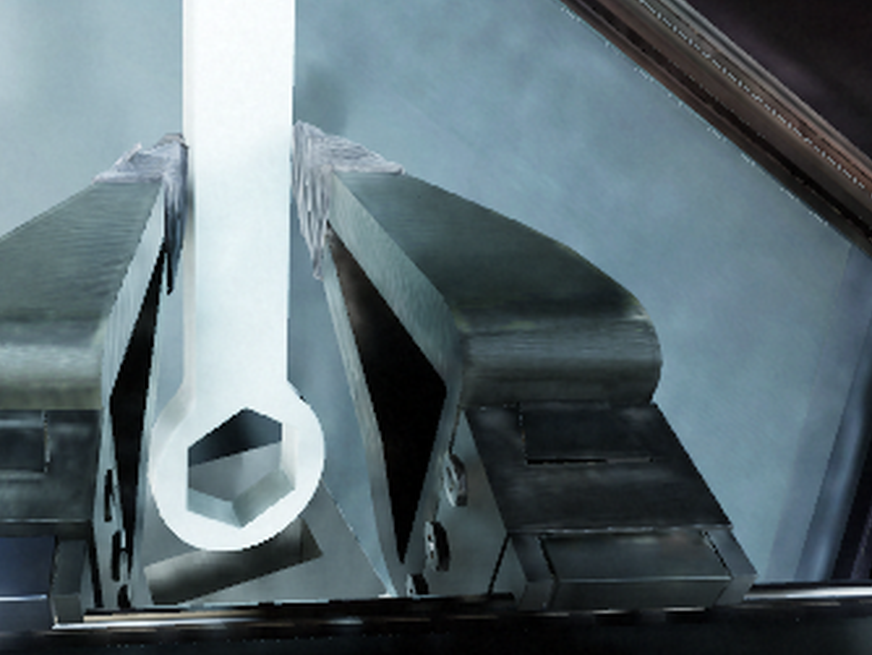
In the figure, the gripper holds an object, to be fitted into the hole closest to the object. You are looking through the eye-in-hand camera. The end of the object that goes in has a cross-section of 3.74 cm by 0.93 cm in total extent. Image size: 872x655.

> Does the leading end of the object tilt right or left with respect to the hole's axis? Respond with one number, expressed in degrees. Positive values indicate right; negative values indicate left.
0
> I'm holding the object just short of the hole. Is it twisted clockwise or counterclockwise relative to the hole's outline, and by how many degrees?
Clockwise, 2 degrees.
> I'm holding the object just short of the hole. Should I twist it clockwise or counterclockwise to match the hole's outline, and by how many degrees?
Counterclockwise, 2 degrees.
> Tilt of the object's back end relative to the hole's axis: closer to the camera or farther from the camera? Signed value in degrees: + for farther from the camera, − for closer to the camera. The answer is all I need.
11
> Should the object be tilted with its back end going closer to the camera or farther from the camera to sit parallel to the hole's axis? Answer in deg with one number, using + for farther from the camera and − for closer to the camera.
-11
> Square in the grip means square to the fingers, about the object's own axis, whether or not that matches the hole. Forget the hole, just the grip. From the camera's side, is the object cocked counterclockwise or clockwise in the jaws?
counterclockwise
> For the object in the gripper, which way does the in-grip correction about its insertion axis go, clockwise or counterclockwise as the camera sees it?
clockwise
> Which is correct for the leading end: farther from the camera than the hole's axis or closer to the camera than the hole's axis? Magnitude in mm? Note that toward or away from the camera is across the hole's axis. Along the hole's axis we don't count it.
0.2 mm closer
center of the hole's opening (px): (234, 561)
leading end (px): (235, 534)
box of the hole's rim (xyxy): [143, 517, 323, 612]
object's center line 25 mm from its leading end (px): (236, 429)
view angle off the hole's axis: 38°
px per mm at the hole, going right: 4.5
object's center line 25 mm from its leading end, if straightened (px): (237, 445)
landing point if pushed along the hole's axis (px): (235, 562)
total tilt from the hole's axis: 11°
